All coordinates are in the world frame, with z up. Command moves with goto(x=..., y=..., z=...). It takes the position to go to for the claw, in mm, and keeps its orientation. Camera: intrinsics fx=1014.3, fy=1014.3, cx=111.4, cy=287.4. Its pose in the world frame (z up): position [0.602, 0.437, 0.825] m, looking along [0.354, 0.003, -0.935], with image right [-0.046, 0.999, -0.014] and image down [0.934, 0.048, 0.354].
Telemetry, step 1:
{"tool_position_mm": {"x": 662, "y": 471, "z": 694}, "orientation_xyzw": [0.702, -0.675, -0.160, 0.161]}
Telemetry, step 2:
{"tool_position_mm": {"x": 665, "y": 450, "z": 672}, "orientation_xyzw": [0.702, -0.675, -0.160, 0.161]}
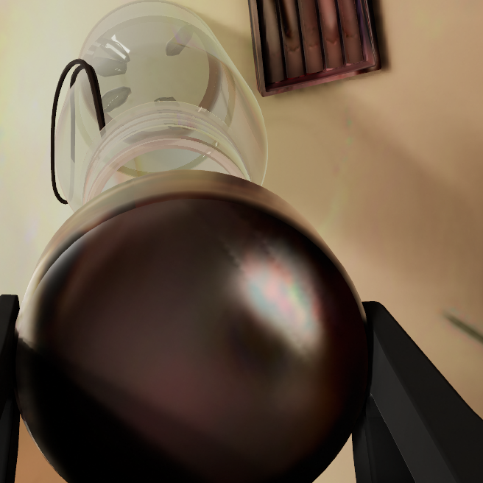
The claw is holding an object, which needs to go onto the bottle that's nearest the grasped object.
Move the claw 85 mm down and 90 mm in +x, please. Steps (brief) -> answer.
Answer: Now at {"x": 665, "y": 450, "z": 672}
Move by {"x": 90, "y": 0, "z": -85}
x: 665 + 90 = 755
y: 450 + 0 = 450
z: 672 - 85 = 587
Answer: goto(x=755, y=450, z=587)

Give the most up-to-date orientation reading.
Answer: [0.702, -0.675, -0.160, 0.161]

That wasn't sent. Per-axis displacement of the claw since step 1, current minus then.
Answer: {"x": 3, "y": -21, "z": -22}
